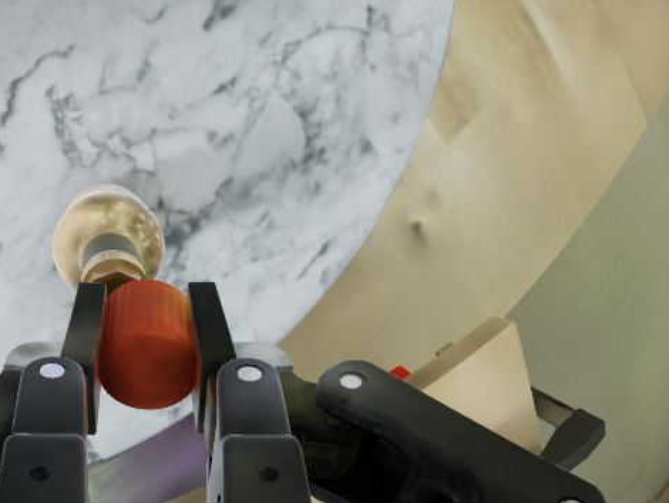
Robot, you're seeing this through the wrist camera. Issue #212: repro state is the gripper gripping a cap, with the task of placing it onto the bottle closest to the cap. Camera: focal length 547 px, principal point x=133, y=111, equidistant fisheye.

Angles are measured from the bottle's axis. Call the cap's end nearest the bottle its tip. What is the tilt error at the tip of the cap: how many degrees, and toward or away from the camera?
12.7° toward the camera
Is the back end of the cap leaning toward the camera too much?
No
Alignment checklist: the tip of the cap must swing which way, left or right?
left
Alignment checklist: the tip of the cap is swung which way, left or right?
right
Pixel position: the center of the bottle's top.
x=117, y=304
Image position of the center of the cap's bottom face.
x=148, y=318
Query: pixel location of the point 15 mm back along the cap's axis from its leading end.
x=147, y=352
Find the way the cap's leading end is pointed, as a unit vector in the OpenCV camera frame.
[0.03, -0.17, 0.98]
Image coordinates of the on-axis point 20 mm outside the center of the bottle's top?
x=120, y=326
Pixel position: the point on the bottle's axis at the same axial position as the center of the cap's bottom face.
x=119, y=321
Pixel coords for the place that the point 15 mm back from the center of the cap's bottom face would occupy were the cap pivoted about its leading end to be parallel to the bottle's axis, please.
x=154, y=338
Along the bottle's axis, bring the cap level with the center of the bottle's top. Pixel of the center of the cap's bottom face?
x=142, y=301
